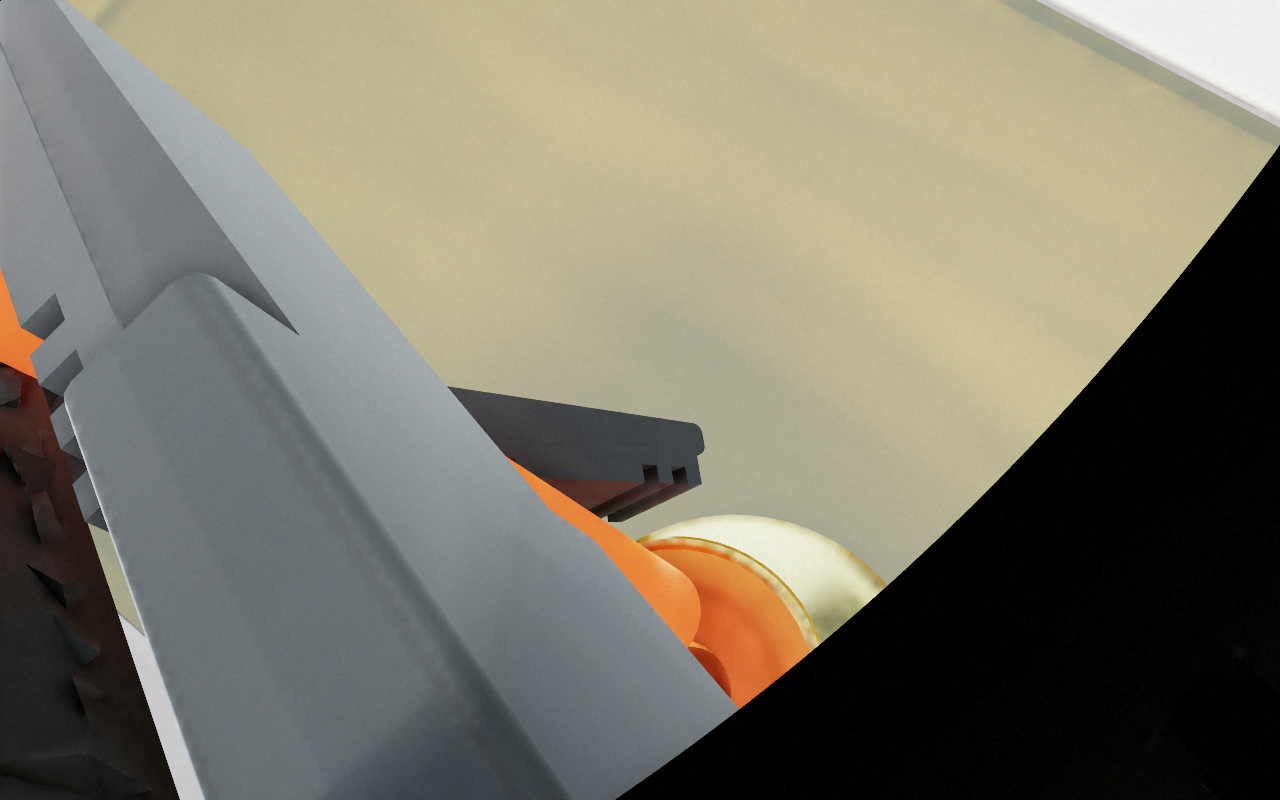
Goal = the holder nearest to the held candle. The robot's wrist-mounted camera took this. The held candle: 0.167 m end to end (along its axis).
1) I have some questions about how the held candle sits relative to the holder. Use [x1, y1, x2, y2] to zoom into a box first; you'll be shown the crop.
[340, 240, 900, 800]
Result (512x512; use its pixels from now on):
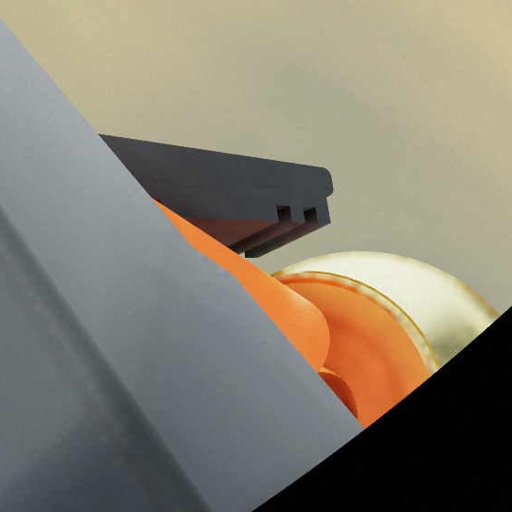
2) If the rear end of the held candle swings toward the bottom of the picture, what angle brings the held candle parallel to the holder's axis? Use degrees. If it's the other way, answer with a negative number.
7
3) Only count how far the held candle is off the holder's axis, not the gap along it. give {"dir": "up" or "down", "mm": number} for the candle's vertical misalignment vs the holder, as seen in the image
{"dir": "up", "mm": 7.9}
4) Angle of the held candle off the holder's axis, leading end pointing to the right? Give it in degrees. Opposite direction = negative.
16
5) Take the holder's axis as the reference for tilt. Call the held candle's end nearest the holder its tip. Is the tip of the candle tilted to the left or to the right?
The tip is tilted to the right.
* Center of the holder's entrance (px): [302, 412]
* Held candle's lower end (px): [289, 345]
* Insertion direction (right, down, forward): [0.17, 0.28, 0.94]
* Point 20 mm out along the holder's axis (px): [274, 401]
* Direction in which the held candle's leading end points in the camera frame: [0.43, 0.38, 0.82]
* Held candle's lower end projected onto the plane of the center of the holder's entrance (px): [291, 347]
